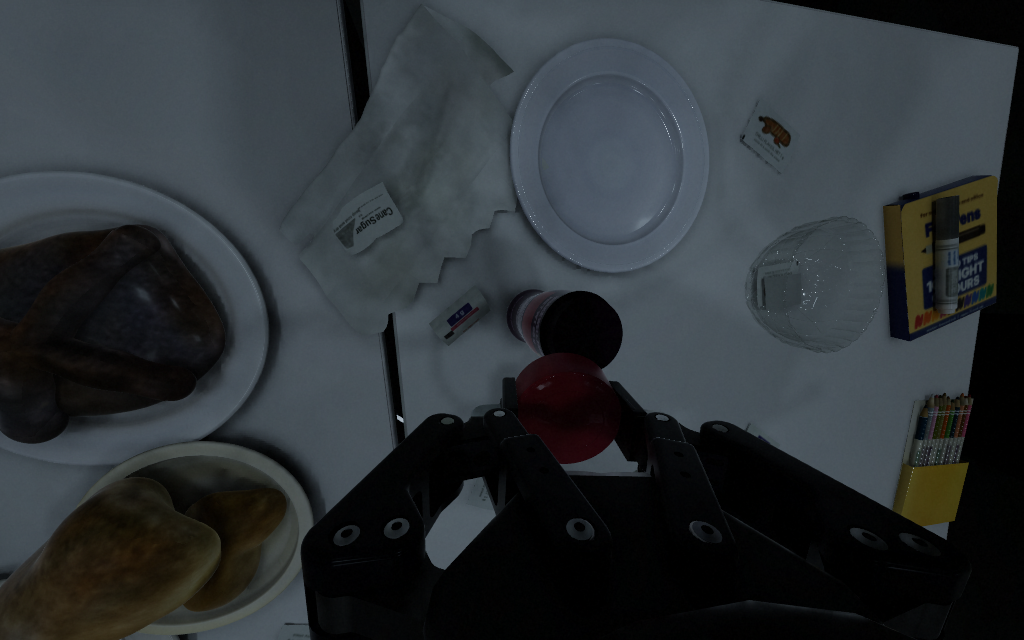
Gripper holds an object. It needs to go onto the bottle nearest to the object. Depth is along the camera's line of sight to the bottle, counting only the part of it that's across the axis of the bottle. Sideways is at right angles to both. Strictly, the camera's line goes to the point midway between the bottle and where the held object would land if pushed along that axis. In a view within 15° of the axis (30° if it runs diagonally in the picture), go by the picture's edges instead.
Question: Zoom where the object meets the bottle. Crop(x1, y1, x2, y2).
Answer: crop(340, 250, 660, 570)
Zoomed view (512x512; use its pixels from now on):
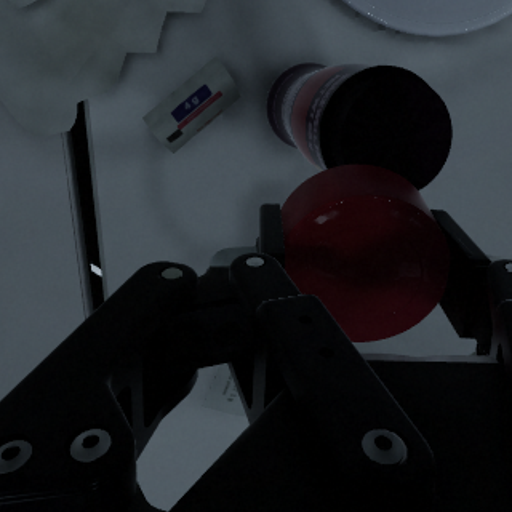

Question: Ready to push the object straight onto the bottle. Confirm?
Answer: No. Tilt the object's tail end 17° toward the top of the picture and 5° further from the camera, pivoting on its leading end. Shift the object 35.0 mm toward the top of the picture and 3.4 mm further from the camera. Then slide it straight on.
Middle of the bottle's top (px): (398, 138)
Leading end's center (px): (353, 234)
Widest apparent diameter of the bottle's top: 122 px
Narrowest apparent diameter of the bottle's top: 110 px
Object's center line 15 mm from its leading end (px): (360, 263)
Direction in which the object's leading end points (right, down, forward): [0.00, -0.32, 0.95]
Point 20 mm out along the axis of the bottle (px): (428, 149)
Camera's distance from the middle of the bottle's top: 17.8 cm
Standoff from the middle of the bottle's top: 12.9 mm
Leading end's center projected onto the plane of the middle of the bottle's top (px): (338, 221)
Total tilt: 18°
